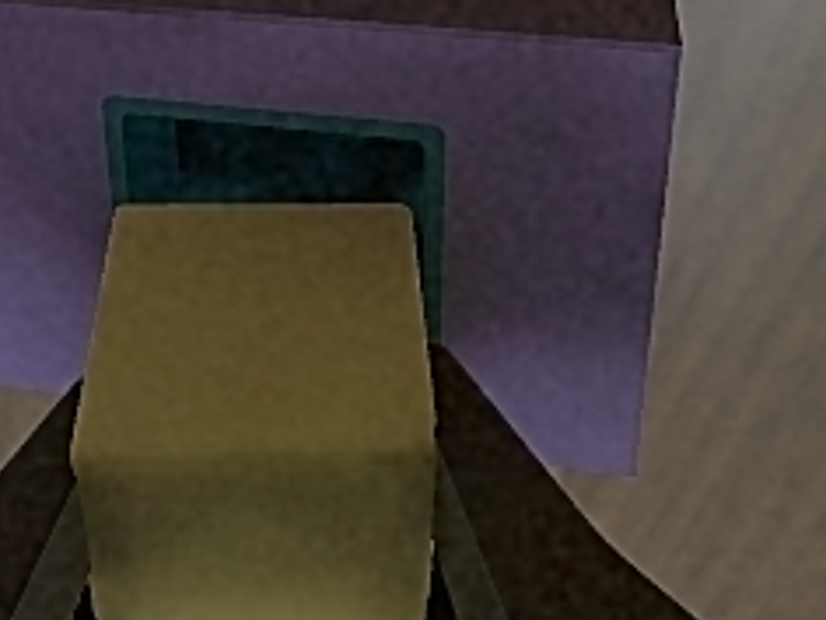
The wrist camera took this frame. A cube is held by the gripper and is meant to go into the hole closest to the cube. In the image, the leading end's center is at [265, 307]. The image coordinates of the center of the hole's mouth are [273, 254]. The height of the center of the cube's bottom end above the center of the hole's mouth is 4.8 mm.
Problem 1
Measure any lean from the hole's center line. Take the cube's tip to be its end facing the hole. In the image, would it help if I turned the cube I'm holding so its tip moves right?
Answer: Yes
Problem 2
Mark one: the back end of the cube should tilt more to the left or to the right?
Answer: left
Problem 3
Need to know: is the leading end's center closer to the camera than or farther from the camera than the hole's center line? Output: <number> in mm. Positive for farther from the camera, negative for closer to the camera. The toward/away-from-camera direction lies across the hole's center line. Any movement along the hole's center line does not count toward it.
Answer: +2.1
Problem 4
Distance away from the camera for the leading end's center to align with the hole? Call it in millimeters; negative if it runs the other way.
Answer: -2.1
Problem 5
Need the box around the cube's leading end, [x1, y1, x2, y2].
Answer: [114, 199, 411, 403]
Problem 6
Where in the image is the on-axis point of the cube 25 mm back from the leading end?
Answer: [258, 562]
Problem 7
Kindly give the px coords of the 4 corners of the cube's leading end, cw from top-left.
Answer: [114, 200], [411, 199], [401, 403], [135, 403]
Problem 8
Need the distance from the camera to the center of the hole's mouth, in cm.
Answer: 12.1 cm
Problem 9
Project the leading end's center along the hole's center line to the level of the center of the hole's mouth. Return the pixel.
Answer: [276, 274]
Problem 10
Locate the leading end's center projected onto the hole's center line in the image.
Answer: [262, 287]
